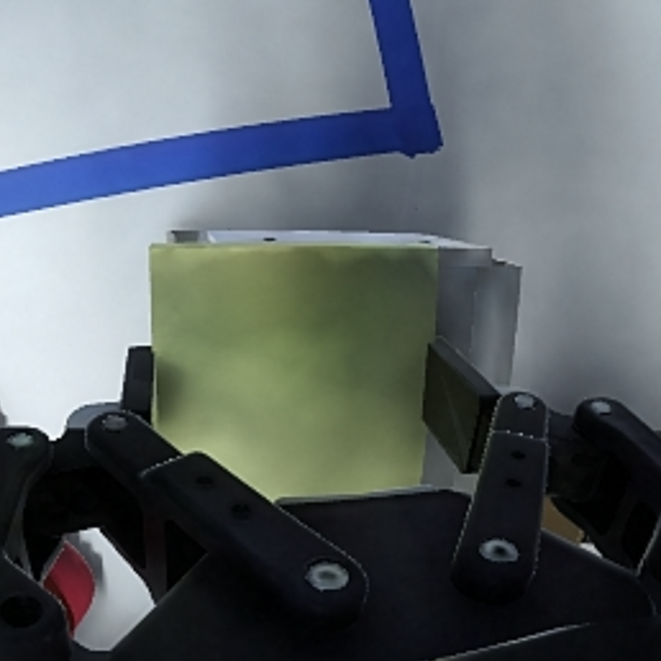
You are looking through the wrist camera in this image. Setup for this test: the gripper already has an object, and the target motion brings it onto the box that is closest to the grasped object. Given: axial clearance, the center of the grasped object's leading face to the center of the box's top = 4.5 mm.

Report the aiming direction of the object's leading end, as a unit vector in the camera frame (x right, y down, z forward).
[-0.03, -0.17, 0.98]
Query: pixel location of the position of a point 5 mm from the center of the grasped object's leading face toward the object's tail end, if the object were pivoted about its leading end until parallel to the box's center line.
(296, 383)
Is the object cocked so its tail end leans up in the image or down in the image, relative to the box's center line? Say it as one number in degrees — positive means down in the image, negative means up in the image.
0
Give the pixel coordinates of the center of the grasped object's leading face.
(292, 378)
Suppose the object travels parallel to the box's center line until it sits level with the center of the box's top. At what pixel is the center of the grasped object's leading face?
(289, 373)
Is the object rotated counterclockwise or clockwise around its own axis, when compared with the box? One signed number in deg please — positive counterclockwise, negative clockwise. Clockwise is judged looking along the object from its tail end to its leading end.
+1
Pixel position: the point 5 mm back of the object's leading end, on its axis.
(295, 383)
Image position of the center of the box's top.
(352, 442)
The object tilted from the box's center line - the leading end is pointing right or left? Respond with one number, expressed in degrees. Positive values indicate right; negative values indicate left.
+1
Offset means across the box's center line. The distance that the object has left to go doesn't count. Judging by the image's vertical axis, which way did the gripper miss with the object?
Up
